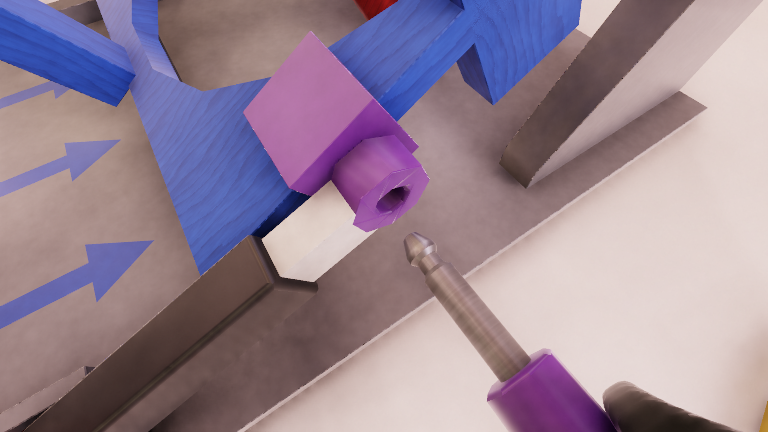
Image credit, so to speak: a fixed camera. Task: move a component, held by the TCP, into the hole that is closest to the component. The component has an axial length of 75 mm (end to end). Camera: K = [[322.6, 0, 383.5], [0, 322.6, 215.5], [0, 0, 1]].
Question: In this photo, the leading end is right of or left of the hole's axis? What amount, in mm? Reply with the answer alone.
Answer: Left, 2 mm

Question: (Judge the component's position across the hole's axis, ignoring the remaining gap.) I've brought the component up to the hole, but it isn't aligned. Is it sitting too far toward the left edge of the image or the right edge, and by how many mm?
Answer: The left edge, 2 mm

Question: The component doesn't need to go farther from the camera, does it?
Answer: No, it doesn't.

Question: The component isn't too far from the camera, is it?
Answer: Yes, it is.

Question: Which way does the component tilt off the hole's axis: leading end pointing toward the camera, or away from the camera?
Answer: Away

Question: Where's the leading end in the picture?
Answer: x=409, y=236

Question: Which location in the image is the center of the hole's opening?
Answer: x=391, y=201

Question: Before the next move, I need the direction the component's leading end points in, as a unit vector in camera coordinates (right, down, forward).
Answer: [-0.56, -0.71, 0.43]

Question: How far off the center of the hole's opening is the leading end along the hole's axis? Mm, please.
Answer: 8 mm

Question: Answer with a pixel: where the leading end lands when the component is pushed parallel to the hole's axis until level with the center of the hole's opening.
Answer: x=390, y=213

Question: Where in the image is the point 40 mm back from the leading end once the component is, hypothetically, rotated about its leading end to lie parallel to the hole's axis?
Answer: x=524, y=381

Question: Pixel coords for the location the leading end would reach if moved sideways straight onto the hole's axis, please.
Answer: x=411, y=225

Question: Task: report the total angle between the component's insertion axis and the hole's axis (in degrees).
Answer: 2°
